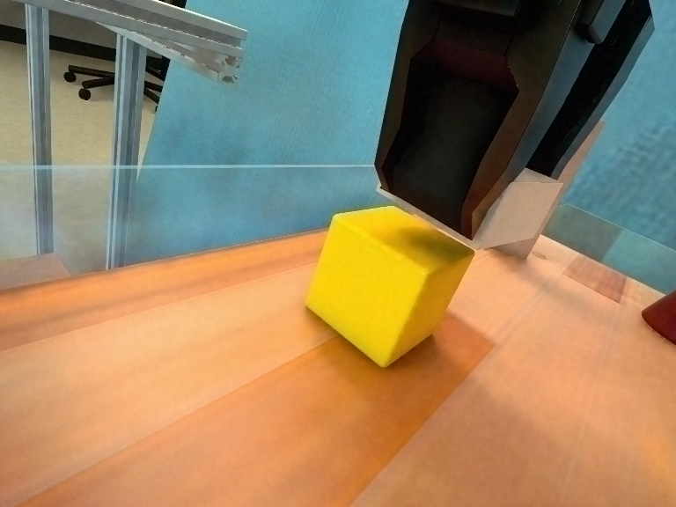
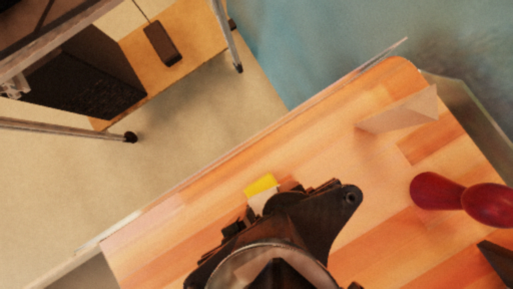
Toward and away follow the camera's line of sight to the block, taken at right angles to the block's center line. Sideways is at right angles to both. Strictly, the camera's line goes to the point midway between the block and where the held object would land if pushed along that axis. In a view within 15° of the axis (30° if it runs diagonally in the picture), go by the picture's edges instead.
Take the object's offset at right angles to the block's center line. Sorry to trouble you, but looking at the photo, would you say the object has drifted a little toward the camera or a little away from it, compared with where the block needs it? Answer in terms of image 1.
toward

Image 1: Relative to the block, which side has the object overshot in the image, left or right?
Right

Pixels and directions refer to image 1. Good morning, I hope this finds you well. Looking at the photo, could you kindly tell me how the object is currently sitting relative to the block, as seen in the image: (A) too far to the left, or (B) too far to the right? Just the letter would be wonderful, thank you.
B
